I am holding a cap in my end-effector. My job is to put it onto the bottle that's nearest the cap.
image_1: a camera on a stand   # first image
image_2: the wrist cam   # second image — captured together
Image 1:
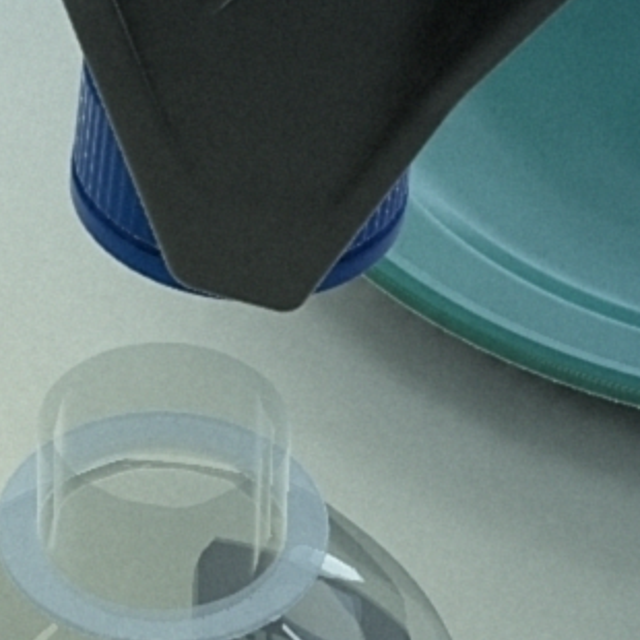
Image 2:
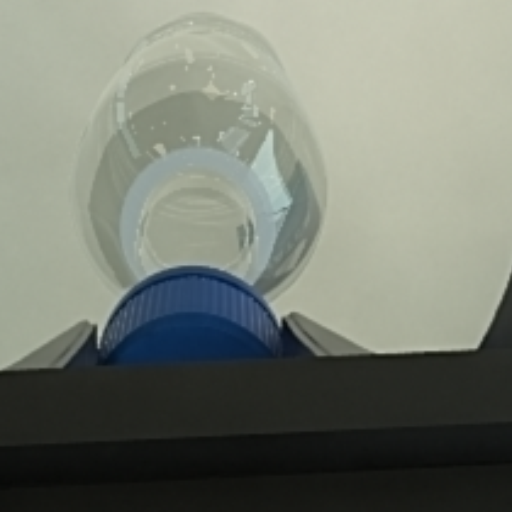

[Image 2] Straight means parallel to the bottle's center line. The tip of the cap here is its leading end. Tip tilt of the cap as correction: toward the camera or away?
As correction, the tip should be tilted 4° away from the camera.
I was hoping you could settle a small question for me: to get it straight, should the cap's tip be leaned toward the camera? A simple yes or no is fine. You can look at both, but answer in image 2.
No
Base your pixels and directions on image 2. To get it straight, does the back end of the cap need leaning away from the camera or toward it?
Toward the camera
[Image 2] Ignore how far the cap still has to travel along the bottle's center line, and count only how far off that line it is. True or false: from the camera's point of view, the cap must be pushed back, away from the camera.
False
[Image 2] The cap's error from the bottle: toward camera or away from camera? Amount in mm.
Away from camera, 6 mm.
